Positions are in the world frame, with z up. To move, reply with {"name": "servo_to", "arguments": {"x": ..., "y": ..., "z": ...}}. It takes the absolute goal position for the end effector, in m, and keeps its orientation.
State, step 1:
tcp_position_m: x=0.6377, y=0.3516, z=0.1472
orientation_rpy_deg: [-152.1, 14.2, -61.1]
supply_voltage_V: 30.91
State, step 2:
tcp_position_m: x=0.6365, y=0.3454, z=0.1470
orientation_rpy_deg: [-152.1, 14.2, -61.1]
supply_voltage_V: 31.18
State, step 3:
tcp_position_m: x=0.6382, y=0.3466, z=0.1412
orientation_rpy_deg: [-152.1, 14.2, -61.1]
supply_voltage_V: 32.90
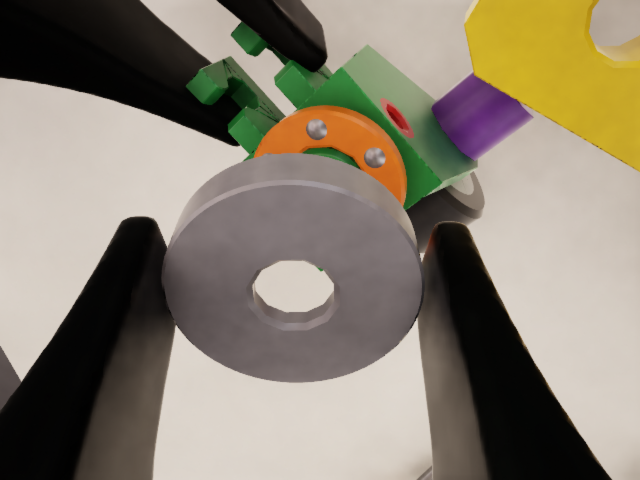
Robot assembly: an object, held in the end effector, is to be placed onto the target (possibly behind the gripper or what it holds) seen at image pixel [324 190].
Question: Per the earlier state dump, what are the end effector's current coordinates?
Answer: x=0.6382, y=0.3466, z=0.1412
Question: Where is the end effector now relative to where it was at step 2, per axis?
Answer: x=0.0017, y=0.0012, z=-0.0058
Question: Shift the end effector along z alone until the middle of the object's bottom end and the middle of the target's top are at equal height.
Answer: {"name": "servo_to", "arguments": {"x": 0.6382, "y": 0.3466, "z": 0.1056}}
